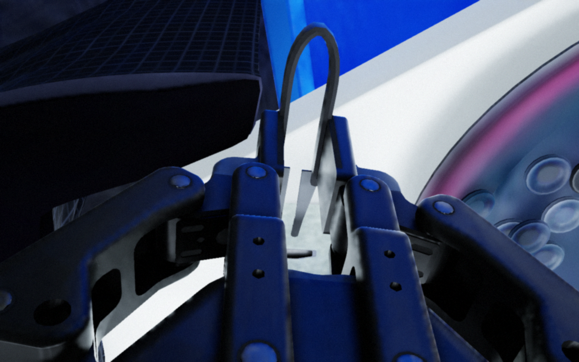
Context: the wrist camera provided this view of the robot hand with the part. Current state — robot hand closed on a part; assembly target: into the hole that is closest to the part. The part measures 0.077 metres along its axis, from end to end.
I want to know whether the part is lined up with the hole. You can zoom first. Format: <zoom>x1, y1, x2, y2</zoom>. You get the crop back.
<zoom>150, 110, 350, 310</zoom>
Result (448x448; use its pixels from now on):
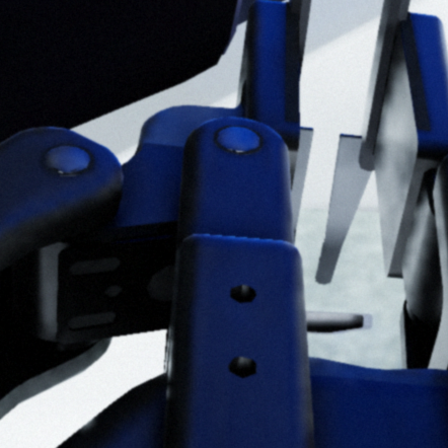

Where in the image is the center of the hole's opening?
x=313, y=322

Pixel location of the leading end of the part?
x=302, y=279

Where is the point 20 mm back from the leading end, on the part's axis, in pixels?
x=319, y=176

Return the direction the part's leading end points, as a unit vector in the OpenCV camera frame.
[-0.14, 0.87, 0.48]

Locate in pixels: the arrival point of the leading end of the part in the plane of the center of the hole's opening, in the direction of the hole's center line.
x=302, y=327

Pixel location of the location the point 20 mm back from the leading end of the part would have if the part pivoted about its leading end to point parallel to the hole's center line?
x=303, y=178

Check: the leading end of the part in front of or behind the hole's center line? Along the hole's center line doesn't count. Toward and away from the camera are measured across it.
in front

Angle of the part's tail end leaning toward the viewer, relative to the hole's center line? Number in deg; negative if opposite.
-3

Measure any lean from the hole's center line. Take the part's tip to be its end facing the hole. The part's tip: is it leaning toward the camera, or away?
toward

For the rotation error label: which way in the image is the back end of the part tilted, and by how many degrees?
Right, 7°

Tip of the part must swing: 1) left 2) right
2
